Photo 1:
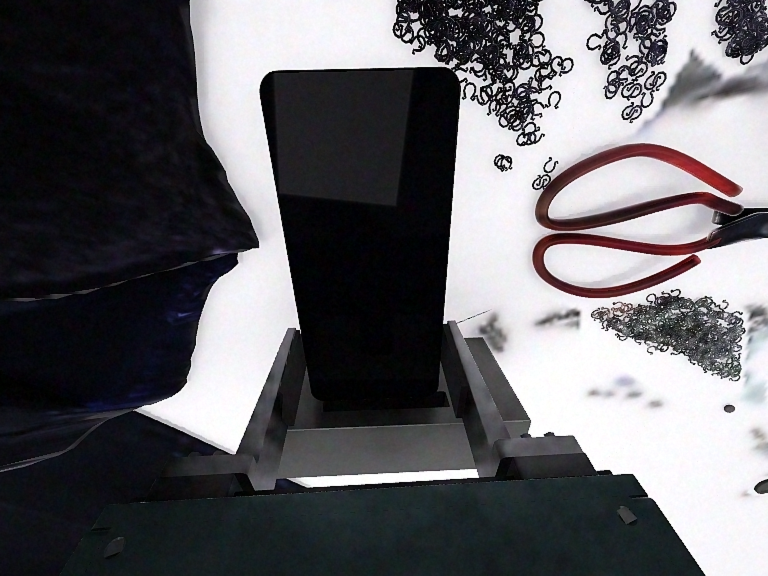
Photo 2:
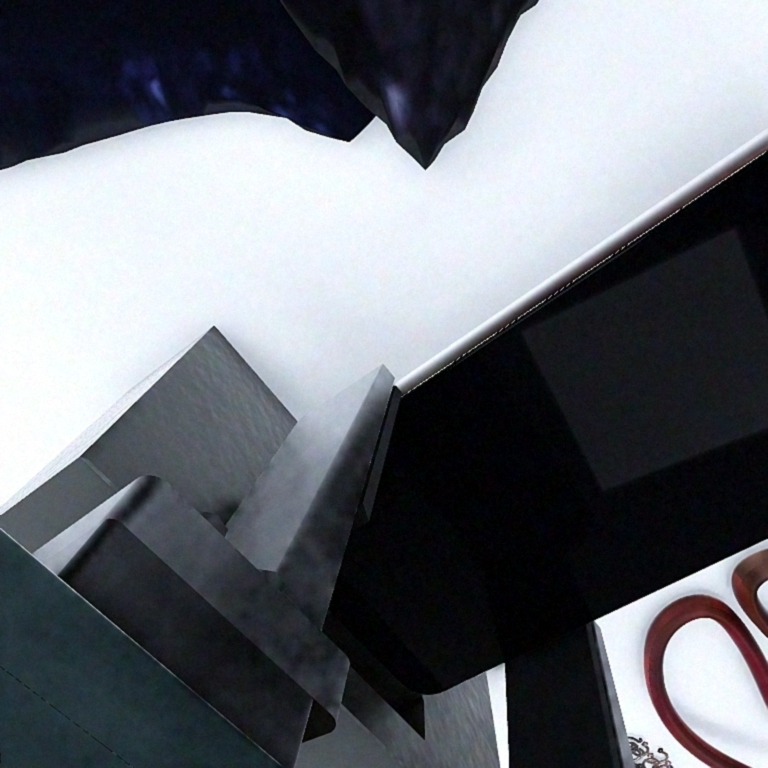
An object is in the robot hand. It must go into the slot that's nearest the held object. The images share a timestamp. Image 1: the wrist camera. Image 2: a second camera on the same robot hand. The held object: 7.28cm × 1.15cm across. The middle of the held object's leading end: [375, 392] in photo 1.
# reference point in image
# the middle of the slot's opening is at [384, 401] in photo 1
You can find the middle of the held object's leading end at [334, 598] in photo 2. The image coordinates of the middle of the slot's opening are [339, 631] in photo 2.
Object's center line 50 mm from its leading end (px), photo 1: [372, 321]
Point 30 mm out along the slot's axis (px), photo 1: [385, 359]
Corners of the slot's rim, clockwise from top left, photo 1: [322, 395], [445, 391], [450, 407], [319, 412]
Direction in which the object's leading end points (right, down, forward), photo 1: [0.02, 0.89, 0.46]
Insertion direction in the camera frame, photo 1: [-0.01, 0.90, 0.43]
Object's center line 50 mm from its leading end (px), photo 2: [501, 503]
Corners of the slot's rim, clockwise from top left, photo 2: [247, 514], [423, 697], [425, 741], [233, 548]
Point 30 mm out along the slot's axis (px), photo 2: [440, 577]
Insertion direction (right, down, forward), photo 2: [-0.81, 0.53, 0.26]
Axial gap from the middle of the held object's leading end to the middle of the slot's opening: 1.7 mm
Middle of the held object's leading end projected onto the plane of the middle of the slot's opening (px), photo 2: [329, 600]
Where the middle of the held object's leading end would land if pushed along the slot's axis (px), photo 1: [375, 394]
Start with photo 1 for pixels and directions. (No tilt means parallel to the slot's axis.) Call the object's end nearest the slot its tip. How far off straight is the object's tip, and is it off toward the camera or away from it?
2°, away from the camera
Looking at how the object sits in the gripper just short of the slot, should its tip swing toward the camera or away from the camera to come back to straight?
Its tip should swing 2° toward the camera.
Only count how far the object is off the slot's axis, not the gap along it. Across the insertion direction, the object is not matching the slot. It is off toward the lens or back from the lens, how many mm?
Back from the lens, 5.5 mm.
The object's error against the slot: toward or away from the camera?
Away
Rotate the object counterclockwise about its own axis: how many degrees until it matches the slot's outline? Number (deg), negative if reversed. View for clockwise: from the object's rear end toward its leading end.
1
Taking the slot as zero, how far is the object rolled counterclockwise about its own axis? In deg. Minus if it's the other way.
-1
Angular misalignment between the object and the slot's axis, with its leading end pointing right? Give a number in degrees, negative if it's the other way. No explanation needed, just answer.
2
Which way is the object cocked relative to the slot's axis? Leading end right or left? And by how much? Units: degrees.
Right, 2°
